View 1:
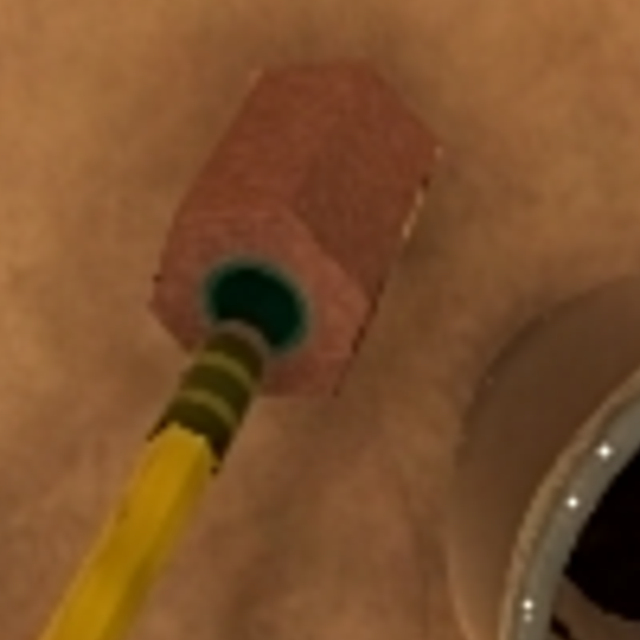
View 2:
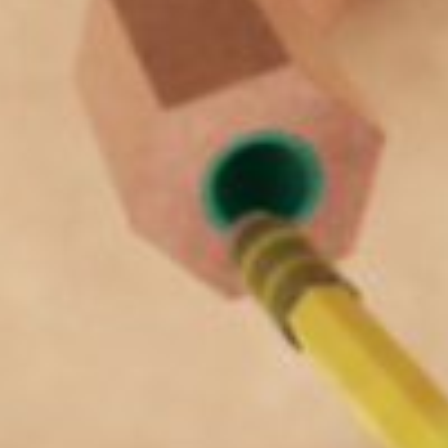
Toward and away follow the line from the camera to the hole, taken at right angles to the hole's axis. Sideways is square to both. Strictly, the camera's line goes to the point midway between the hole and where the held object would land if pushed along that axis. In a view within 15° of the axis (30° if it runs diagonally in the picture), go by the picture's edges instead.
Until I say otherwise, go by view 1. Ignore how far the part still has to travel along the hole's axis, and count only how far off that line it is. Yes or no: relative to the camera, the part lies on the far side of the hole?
No
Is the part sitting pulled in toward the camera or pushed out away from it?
Pulled in toward the camera, 3 mm.
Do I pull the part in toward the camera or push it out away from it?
Push it out away from the camera, 3 mm.
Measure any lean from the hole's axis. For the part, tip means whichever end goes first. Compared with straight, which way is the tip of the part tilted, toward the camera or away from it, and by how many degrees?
Toward the camera, 8°
